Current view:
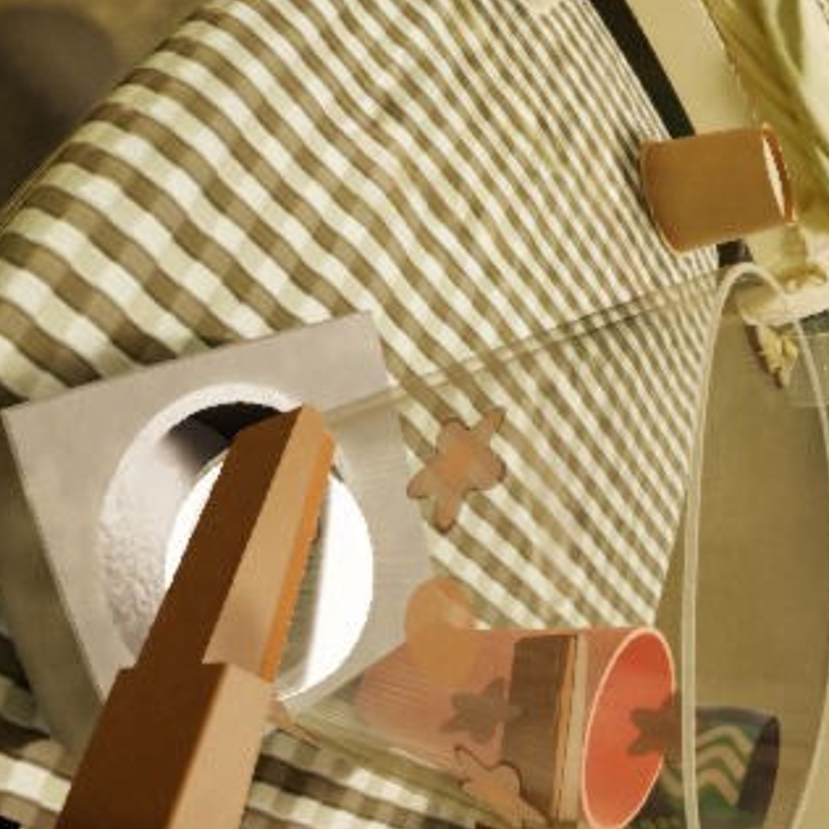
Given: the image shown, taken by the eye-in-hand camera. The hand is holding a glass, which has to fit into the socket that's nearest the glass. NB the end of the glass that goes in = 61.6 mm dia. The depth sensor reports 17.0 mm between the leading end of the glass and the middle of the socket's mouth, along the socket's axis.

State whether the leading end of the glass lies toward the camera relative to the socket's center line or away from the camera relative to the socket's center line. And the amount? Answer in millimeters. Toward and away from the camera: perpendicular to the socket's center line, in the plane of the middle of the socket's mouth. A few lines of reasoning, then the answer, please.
Leading end at (274,573), socket at (248,546)
Gap along the axis ≈ 17.0 mm
Pushed straight in, it lands at (227,566)
Its miss has a component of 18.6 px toward the camera
Scale that way ≈ 3.75 px/mm
Offset = 18.6 / 3.75 = 5.0 mm
Answer: 5.0 mm toward

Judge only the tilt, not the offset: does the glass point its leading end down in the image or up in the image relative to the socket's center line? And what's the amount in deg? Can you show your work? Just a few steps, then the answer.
Leading end at (274,573)
50 mm back along its center line: (477,584)
If it were straight, that would be at (477,600)
The difference has a component of 15.3 px up in the image
At about 6.65 px/mm, that's 15.3 / 6.65 = 2.3 mm
Its rear end leans asin(2.3 / 50) = 3° that way, so its leading end points down in the image
Answer: 3 deg down

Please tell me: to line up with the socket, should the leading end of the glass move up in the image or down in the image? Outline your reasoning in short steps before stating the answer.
Leading end at (274,573), socket at (248,546)
Gap along the axis ≈ 17.0 mm
Pushed straight in, it lands at (227,566)
Its miss has a component of 22.6 px down in the image
Scale that way ≈ 4.55 px/mm
Offset = 22.6 / 4.55 = 5.0 mm
Answer: up

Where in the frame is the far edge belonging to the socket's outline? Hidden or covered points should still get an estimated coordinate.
(353,560)

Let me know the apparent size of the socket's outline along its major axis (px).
287

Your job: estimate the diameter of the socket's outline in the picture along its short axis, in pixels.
235

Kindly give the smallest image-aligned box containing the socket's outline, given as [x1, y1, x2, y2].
[116, 401, 353, 687]

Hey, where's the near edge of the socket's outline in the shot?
(117,528)

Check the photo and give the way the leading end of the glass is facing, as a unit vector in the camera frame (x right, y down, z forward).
[-0.66, 0.06, 0.75]

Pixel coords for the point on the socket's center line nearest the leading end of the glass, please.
(296,551)
